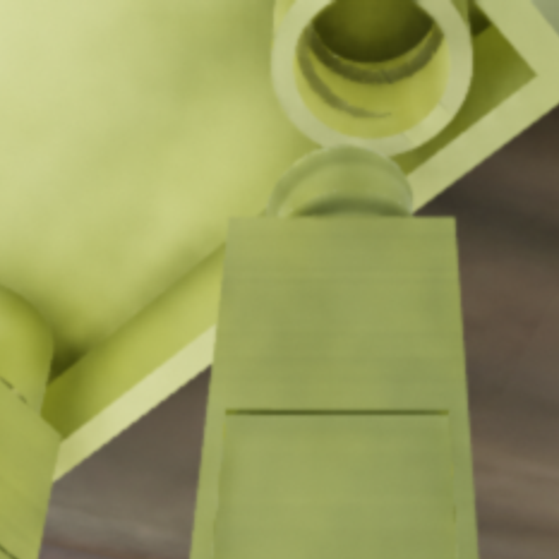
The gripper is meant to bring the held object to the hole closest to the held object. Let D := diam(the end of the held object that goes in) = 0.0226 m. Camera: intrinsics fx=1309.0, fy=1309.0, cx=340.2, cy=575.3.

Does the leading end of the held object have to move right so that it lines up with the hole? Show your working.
Leading end at (345, 200), hole at (371, 68)
Gap along the axis ≈ 22.3 mm
Pushed straight in, it lands at (345, 120)
Its miss has a component of 26.4 px left
Scale that way ≈ 6.22 px/mm
Offset = 26.4 / 6.22 = 4.2 mm
=> Yes
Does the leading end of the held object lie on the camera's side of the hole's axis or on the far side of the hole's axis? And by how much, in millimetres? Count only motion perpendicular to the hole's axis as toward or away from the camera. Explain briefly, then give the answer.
Leading end at (345, 200), hole at (371, 68)
Gap along the axis ≈ 22.3 mm
Pushed straight in, it lands at (345, 120)
Its miss has a component of 51.9 px away from the camera
Scale that way ≈ 5.73 px/mm
Offset = 51.9 / 5.73 = 9.1 mm
=> Far side, 9.1 mm
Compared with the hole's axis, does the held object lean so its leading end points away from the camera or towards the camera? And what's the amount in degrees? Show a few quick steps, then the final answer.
If it were straight, the held object would be seen about 34° from end-on
It's seen about 34° from end-on
Its tail end leans 34 - 34 = 0°
=> 0°
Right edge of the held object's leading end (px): (413, 199)
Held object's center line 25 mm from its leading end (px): (343, 304)
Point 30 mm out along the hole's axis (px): (374, 176)
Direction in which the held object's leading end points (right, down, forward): [0.01, -0.77, 0.64]
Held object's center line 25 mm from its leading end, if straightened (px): (345, 304)
